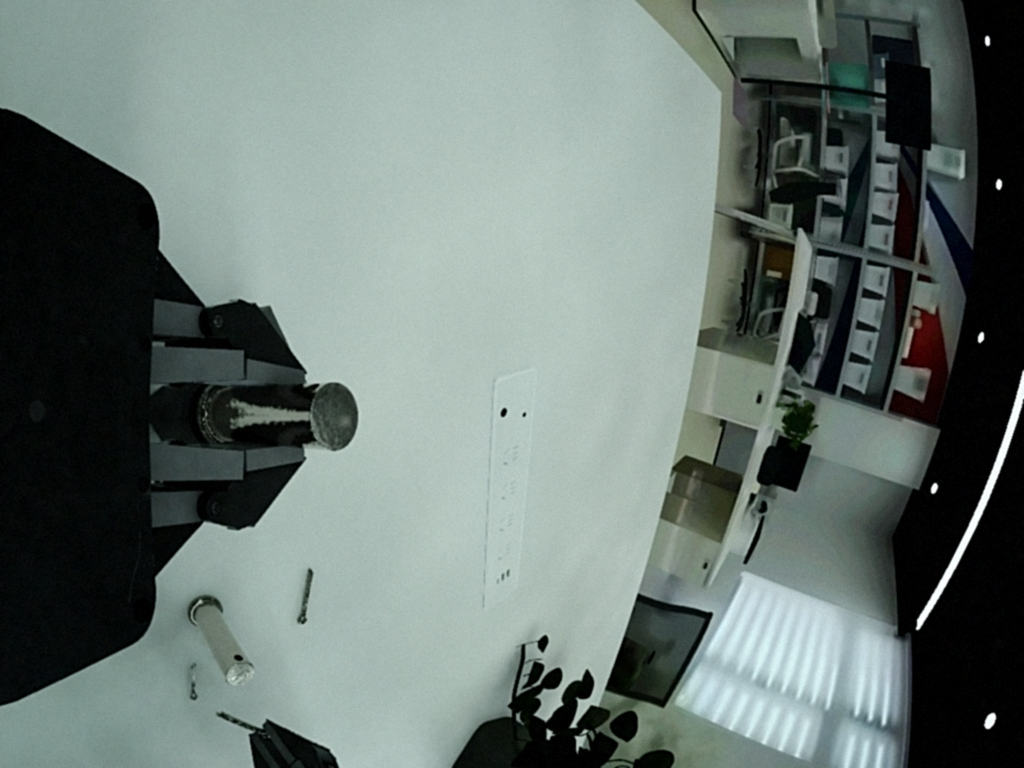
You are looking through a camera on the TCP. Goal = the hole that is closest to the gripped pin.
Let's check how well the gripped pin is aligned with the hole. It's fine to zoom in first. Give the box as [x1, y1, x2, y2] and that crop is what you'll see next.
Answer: [190, 340, 400, 550]
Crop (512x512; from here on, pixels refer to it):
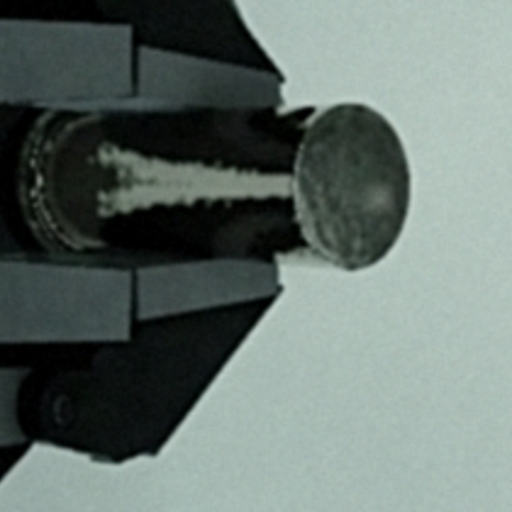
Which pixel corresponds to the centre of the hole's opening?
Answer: (71, 180)
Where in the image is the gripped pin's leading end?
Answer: (81, 179)
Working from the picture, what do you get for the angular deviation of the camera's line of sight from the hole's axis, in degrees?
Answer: 27
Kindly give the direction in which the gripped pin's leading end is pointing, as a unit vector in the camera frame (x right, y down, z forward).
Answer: [-0.91, 0.03, 0.41]
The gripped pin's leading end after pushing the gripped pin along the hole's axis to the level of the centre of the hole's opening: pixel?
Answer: (76, 179)
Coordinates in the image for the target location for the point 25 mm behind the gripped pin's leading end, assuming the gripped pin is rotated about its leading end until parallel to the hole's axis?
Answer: (159, 192)
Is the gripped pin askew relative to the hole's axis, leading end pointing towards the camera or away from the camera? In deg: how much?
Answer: 2° towards
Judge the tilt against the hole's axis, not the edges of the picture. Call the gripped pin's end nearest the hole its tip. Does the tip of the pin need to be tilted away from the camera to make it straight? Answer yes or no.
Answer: yes
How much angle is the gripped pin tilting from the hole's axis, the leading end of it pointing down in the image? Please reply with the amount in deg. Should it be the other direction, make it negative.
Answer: 4
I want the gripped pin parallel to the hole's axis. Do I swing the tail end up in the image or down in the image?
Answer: down
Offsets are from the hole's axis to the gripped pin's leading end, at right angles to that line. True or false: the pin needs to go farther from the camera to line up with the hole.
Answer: False
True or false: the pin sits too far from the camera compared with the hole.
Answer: True
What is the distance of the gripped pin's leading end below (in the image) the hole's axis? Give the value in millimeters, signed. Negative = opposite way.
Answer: -0.4
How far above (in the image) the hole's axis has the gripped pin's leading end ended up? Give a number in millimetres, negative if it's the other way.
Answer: 0.4
